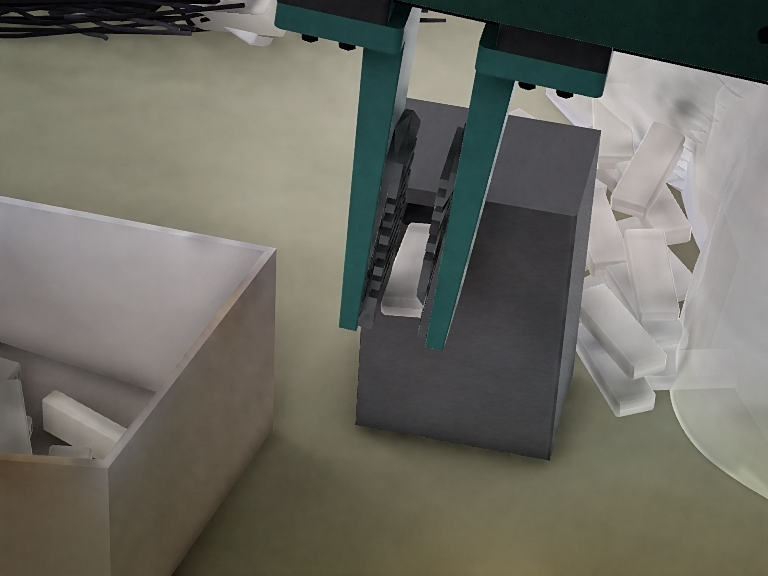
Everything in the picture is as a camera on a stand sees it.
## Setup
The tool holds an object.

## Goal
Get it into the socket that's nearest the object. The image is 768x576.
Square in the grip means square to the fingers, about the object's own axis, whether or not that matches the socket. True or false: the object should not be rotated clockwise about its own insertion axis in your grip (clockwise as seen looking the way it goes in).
False

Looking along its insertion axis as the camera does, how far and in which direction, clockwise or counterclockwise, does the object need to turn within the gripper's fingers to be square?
It needs to turn 11° clockwise in the fingers.

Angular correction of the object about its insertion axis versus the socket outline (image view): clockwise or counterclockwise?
clockwise

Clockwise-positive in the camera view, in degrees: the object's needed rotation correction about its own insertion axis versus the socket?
7°

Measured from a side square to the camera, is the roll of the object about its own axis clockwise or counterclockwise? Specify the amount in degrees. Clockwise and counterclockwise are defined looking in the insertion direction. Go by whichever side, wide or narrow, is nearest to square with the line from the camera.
20° counterclockwise

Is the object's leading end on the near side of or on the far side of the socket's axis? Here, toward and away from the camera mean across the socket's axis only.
far side

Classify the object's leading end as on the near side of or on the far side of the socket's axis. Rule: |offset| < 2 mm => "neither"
far side

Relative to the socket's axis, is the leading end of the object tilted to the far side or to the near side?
far side

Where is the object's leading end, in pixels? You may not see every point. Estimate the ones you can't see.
(431,232)

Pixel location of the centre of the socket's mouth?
(426,217)

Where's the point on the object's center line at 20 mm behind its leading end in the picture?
(413,278)

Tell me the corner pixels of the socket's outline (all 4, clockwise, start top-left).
(402,201), (450,210), (449,232), (401,223)

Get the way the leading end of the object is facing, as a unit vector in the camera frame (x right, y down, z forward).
[0.21, -0.55, 0.81]

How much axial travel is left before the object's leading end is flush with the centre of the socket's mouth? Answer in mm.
1.3 mm

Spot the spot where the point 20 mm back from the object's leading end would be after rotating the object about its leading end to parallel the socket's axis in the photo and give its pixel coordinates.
(413,284)

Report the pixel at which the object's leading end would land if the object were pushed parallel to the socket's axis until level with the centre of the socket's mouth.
(432,229)

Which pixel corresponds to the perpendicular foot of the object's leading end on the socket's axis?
(424,220)
